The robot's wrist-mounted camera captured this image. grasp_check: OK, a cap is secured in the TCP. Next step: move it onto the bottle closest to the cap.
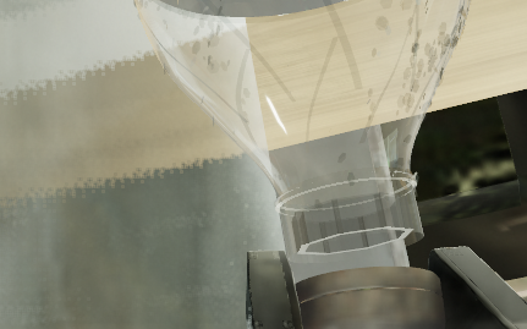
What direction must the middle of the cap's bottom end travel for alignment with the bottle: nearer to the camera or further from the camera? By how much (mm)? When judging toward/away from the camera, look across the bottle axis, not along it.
nearer, 2 mm
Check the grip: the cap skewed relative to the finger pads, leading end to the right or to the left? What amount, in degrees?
left, 1°
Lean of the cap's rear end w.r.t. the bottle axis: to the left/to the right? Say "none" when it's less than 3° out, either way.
left
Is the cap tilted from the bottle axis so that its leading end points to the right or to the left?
right
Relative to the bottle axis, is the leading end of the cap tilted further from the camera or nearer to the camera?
further
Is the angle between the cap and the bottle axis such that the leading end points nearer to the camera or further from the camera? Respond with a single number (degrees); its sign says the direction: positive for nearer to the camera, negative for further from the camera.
-6
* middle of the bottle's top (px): (354, 241)
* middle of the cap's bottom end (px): (362, 285)
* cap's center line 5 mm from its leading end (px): (366, 314)
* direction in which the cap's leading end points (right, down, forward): [-0.06, -0.90, 0.43]
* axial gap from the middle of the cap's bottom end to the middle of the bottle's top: 7 mm
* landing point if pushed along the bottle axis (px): (354, 243)
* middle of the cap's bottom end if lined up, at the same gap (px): (363, 284)
